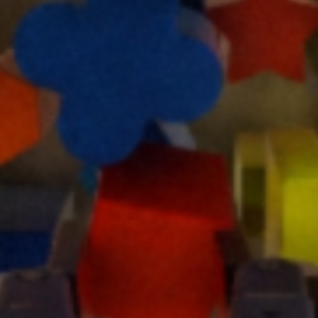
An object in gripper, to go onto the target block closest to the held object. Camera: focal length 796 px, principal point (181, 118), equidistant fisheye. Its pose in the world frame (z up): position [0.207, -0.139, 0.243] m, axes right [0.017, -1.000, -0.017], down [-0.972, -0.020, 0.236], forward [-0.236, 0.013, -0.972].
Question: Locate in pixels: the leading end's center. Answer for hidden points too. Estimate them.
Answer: (155, 199)
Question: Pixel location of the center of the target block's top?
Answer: (137, 179)
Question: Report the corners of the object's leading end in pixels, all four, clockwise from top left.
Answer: (106, 132), (226, 153), (200, 260), (87, 242)
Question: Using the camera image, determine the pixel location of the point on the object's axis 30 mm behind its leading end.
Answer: (156, 260)
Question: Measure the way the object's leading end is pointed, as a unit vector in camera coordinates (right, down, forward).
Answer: [-0.04, -0.35, 0.94]
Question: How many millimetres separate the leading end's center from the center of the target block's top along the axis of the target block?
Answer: Can't tell exactly from this far: about 12 to 36 mm. A closer look would help.
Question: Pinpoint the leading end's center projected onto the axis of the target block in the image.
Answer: (128, 217)
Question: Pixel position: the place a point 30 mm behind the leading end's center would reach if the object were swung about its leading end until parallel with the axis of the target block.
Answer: (148, 246)
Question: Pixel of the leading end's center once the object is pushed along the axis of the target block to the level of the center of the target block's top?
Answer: (160, 163)
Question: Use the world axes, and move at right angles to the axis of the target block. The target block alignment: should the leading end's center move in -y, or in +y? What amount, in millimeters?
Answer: +y, 6.6 mm
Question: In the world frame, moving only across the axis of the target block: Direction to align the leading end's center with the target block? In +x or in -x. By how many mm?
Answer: -x, 4.9 mm
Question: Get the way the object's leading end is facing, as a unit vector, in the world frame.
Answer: [0.11, 0.06, -0.99]
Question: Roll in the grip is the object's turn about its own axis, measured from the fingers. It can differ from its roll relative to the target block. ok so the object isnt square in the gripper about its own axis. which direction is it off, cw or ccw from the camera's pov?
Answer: cw
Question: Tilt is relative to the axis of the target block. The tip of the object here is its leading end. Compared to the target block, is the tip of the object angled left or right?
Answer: Left.
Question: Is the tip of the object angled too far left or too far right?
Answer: Too far left
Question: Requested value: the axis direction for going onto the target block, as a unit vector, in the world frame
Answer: [0.00, 0.00, -1.00]
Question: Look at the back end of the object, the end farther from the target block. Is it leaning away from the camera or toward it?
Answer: Away
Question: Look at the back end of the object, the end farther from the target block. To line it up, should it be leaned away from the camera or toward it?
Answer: Toward it
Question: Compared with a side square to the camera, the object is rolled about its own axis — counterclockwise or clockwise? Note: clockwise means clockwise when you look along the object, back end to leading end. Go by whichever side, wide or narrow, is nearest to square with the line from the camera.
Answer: Clockwise
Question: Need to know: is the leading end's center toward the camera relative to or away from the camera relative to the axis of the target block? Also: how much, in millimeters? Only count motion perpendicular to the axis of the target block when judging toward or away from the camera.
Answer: Toward, 6.0 mm
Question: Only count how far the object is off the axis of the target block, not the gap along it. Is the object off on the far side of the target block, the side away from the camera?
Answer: No
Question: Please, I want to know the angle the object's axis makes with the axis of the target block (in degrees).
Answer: 7 degrees
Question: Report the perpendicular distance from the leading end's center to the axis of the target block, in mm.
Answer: 8.2 mm
